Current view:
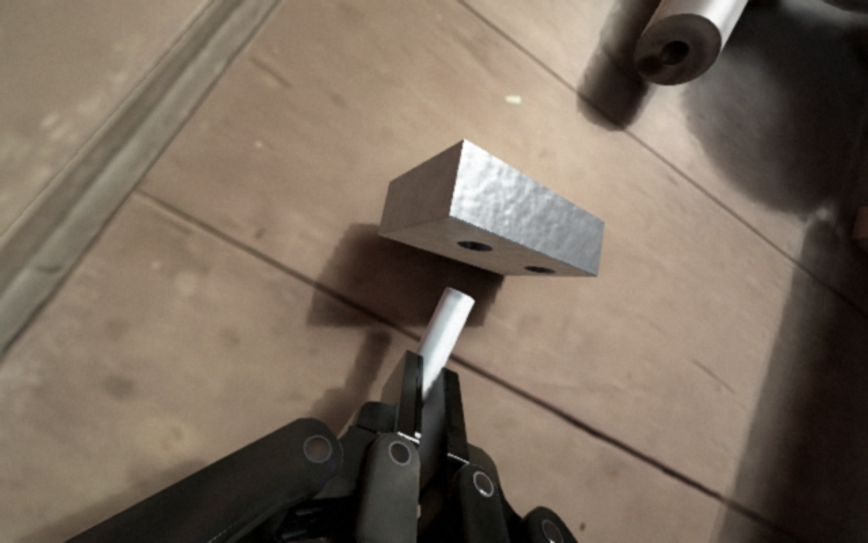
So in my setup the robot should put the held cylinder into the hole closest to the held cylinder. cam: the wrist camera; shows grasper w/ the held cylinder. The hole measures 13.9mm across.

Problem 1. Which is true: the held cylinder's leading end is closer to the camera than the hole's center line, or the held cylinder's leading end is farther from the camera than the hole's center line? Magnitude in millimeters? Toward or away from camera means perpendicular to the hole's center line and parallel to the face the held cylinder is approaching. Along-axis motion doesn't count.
Unclear from this view: somewhere between 1.0 mm closer and 9.0 mm farther. A closer look or another angle would help.

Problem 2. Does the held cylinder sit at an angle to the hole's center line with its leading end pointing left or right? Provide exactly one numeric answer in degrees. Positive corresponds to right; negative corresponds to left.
15

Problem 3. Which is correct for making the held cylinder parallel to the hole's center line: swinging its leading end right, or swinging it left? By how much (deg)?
15° left
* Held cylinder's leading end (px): (460, 293)
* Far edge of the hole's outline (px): (474, 250)
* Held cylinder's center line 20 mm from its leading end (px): (438, 340)
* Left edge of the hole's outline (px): (456, 243)
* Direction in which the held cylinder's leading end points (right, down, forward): [0.44, -0.89, 0.11]
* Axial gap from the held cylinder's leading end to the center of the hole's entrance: 18.5 mm
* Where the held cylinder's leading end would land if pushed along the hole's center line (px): (469, 248)
